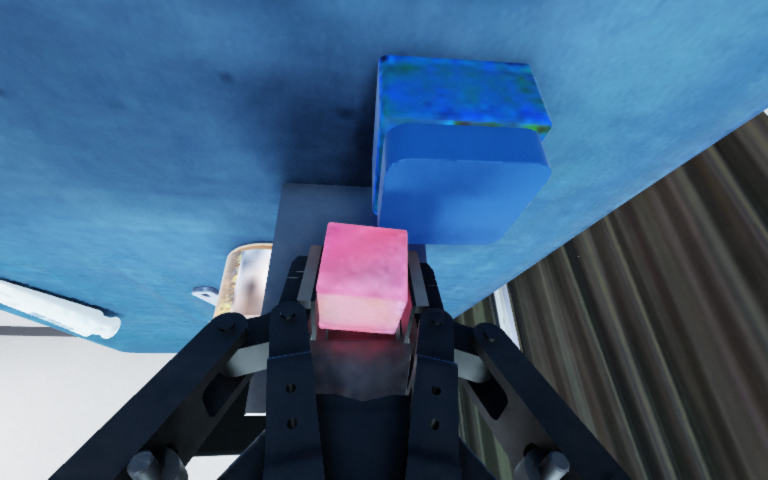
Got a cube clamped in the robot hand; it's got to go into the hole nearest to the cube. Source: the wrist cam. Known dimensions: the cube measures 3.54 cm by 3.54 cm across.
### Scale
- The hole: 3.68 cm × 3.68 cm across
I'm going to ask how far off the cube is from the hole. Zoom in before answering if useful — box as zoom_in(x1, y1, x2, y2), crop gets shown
zoom_in(280, 230, 450, 400)
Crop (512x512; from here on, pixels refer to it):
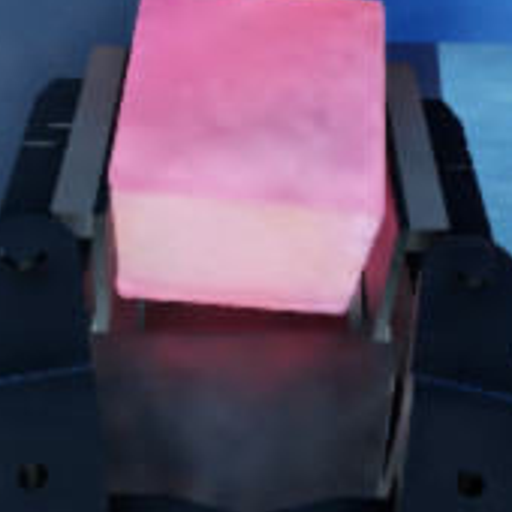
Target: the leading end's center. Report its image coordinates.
[241, 203]
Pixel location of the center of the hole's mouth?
[252, 221]
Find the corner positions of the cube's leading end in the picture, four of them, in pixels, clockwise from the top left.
[148, 102], [349, 122], [345, 316], [116, 298]
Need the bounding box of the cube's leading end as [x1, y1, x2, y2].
[116, 102, 349, 316]
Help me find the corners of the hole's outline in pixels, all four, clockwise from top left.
[150, 120], [353, 125], [362, 331], [136, 331]
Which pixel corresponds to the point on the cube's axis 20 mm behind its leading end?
[249, 142]
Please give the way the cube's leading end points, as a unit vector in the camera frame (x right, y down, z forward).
[-0.12, 0.59, 0.80]
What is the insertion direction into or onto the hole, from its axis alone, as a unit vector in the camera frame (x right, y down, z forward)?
[-0.10, 0.48, 0.87]
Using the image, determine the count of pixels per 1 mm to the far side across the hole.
5.6
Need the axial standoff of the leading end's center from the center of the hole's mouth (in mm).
8.5
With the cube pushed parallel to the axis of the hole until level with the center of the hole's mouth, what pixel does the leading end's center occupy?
[239, 219]
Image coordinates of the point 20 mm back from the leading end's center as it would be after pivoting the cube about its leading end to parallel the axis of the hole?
[246, 159]
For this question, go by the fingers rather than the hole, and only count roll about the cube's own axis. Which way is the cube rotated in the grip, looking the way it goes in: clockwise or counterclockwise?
clockwise
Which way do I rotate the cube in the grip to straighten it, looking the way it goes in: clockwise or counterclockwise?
counterclockwise
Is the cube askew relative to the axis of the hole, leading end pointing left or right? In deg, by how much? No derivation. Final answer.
0.6° left
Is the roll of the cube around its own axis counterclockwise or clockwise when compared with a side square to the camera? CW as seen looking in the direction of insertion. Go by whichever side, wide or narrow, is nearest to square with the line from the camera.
Counterclockwise
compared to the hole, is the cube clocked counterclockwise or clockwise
clockwise
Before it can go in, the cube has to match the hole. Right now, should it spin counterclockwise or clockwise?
counterclockwise
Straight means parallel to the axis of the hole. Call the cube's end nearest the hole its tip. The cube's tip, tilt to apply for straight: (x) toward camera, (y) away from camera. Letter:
y
